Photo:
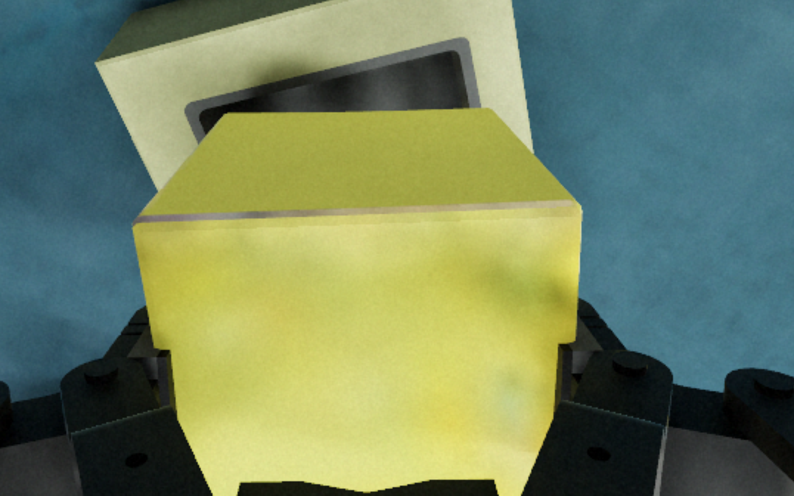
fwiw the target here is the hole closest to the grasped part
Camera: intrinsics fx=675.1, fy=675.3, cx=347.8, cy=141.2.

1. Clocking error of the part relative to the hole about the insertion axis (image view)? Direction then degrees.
CW 13.0 deg

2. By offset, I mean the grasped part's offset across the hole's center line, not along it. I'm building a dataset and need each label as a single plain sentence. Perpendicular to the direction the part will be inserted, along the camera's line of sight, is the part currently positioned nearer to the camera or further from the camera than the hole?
It is positioned further from the camera.

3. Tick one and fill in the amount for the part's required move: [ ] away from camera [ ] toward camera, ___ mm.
Toward camera, 3 mm

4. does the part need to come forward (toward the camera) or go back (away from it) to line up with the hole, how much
forward, 3 mm

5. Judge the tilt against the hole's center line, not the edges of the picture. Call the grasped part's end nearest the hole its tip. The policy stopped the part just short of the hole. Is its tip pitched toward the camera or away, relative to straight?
Its tip is pitched away from the camera.

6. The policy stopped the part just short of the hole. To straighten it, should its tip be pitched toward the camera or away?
Its tip should be pitched toward the camera.

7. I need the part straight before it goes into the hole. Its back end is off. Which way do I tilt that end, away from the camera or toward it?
Away from the camera.
